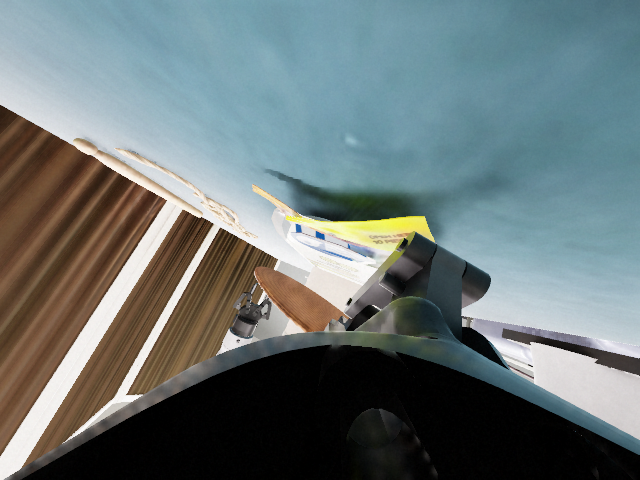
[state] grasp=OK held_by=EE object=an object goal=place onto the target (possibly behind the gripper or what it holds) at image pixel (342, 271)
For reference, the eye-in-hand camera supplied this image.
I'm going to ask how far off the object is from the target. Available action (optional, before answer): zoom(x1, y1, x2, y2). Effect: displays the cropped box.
zoom(220, 130, 520, 430)
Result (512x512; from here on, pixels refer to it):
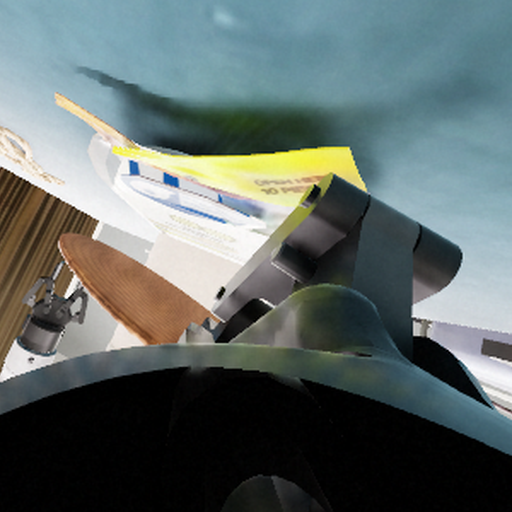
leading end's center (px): (179, 308)
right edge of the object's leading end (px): (302, 398)
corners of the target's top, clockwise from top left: (87, 169), (344, 265), (268, 276), (156, 231)
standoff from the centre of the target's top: 44.2 mm
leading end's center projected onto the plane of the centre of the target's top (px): (206, 238)
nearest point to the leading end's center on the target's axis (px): (182, 308)

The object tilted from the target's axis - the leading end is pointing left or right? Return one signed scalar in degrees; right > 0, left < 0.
12.3

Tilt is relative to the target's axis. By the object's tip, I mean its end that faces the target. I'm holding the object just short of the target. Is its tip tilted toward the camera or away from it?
Toward the camera.
